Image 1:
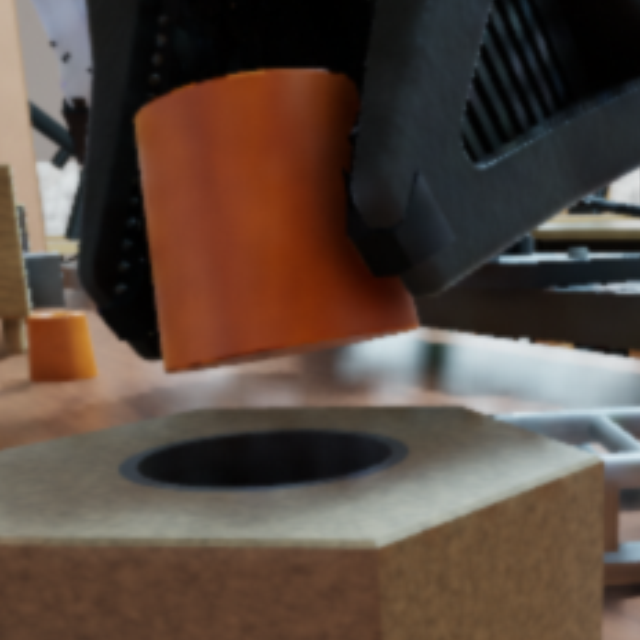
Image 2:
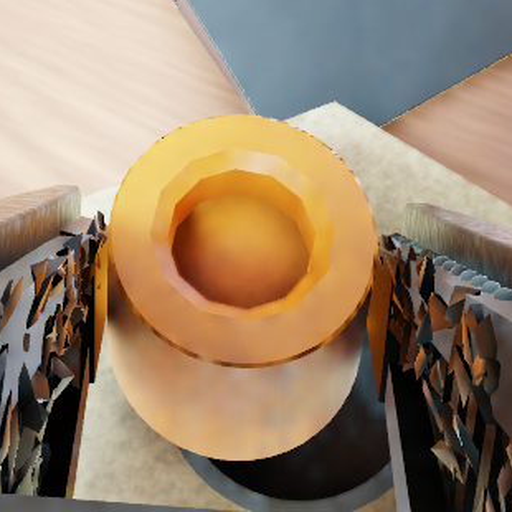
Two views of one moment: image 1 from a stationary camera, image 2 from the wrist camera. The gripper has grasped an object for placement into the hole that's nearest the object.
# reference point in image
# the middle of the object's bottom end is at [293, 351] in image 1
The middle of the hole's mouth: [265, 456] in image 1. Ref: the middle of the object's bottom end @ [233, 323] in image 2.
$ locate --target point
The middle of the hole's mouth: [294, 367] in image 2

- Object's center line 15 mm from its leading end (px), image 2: [237, 279]
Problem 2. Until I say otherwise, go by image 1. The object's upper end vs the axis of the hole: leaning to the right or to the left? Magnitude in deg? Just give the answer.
7 degrees left
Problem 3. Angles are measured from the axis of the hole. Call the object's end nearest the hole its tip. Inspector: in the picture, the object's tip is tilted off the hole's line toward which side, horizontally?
Right
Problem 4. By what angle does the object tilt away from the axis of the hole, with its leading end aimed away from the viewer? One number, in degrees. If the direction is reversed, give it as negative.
-9
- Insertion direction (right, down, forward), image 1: [0.04, 0.96, 0.29]
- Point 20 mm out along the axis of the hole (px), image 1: [252, 290]
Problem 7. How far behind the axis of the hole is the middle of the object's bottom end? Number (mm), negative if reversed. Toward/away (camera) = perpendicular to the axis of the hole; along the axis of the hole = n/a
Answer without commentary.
-4.0
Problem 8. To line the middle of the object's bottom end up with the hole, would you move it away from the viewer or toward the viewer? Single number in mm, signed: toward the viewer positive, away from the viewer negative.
-4.0
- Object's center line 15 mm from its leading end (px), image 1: [268, 220]
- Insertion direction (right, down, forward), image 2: [0.22, 0.61, 0.76]
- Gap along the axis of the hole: 13.2 mm
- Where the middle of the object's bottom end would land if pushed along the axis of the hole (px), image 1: [301, 461]
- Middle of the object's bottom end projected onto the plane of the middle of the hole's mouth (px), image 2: [249, 361]
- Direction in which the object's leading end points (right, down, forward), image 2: [0.04, 0.57, 0.82]
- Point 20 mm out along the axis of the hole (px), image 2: [274, 307]
